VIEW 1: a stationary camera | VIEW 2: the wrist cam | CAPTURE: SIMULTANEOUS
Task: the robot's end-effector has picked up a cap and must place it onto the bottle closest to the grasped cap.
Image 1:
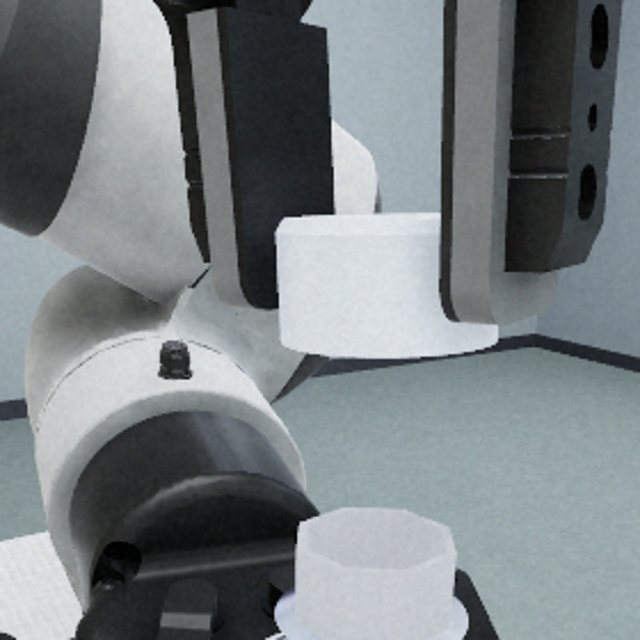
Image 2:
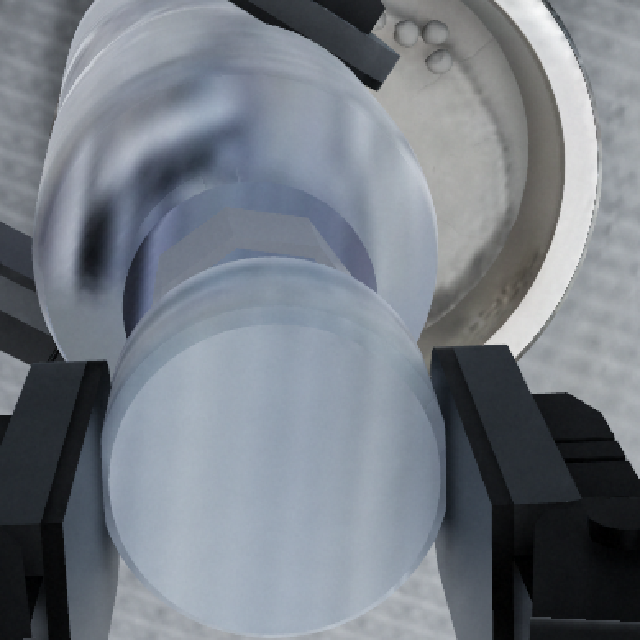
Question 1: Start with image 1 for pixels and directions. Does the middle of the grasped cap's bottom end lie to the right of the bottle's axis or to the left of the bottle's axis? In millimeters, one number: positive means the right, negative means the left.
0.6
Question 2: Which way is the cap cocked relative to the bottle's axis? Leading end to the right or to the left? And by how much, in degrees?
3° right
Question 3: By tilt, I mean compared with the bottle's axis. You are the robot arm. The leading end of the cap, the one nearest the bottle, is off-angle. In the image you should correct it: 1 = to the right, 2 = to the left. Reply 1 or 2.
2
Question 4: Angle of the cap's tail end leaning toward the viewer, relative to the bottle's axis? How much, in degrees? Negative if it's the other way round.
-2
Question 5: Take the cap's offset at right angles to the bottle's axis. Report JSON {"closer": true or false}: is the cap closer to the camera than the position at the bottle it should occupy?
{"closer": false}
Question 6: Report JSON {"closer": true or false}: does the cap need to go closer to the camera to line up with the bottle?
{"closer": true}
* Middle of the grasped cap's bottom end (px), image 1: (388, 338)
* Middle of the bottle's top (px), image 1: (375, 537)
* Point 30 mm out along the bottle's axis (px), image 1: (384, 343)
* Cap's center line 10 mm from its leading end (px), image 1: (388, 267)
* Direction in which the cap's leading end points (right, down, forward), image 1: [0.02, 0.93, 0.38]
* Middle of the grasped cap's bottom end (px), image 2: (270, 412)
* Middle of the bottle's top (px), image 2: (259, 342)
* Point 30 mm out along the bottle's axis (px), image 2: (284, 442)
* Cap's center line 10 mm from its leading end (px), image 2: (273, 453)
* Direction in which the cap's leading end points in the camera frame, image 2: [-0.03, -0.21, 0.98]
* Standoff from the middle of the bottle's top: 30.1 mm
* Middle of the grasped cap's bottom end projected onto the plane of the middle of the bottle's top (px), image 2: (248, 315)
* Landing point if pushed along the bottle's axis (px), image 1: (379, 528)
